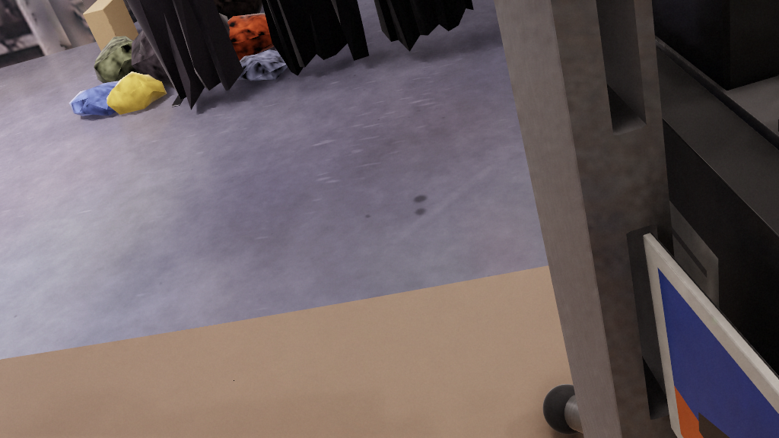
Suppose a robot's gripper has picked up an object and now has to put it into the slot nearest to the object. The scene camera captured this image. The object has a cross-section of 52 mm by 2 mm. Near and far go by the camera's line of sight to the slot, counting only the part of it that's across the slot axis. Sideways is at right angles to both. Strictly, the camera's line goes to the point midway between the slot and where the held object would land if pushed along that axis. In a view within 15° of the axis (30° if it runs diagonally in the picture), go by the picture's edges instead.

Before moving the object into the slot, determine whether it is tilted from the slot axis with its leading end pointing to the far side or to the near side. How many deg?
far side, 5°
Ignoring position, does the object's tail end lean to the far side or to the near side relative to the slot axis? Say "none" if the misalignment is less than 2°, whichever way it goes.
near side
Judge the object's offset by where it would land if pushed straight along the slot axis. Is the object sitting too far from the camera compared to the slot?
No
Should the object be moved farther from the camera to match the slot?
Yes
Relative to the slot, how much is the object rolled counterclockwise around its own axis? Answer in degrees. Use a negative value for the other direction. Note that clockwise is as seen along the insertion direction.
0
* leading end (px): [662, 336]
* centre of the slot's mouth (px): [653, 331]
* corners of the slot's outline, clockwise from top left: [626, 232], [656, 223], [675, 413], [650, 420]
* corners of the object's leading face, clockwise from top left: [642, 234], [652, 231], [679, 425], [670, 427]
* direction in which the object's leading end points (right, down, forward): [-0.11, -0.45, 0.89]
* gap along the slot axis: 4 mm
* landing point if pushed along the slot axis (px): [654, 325]
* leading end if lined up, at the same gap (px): [660, 342]
